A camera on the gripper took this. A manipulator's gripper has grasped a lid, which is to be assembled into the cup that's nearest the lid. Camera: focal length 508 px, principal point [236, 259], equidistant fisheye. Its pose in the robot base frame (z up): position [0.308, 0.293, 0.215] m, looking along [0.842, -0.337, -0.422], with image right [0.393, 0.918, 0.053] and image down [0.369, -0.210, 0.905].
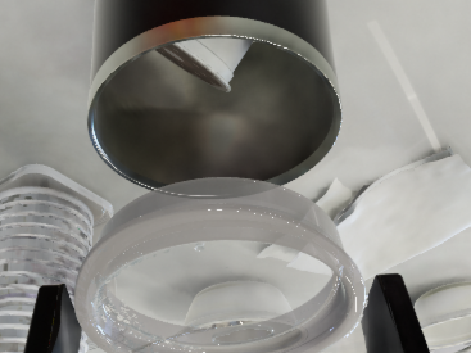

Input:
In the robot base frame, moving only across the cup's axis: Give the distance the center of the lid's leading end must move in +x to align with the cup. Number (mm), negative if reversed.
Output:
-10.7

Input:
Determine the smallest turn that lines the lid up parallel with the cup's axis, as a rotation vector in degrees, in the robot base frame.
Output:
[5, 11, 0]

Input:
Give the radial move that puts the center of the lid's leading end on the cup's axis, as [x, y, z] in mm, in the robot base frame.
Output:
[-10.7, 4.9, 0.0]

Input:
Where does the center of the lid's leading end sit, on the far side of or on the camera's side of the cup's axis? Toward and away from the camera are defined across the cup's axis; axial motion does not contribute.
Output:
Far side

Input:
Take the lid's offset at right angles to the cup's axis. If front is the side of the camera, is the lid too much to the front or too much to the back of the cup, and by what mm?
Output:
Too much to the back, 11.8 mm.

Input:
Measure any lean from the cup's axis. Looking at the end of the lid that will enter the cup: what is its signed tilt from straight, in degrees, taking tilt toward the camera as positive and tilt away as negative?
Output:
-12°

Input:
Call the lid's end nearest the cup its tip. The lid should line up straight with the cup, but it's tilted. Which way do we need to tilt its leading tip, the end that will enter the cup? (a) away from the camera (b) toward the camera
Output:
b

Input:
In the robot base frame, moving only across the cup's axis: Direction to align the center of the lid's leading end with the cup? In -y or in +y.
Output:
+y
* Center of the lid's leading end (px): [220, 267]
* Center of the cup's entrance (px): [215, 132]
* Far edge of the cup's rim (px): [217, 197]
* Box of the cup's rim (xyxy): [92, 39, 335, 196]
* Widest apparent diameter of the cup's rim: 243 px
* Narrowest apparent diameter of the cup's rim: 157 px
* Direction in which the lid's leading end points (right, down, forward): [-0.06, -0.79, 0.61]
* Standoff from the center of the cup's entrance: 40.0 mm
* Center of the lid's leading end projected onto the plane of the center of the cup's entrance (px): [215, 155]
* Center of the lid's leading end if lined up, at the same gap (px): [219, 249]
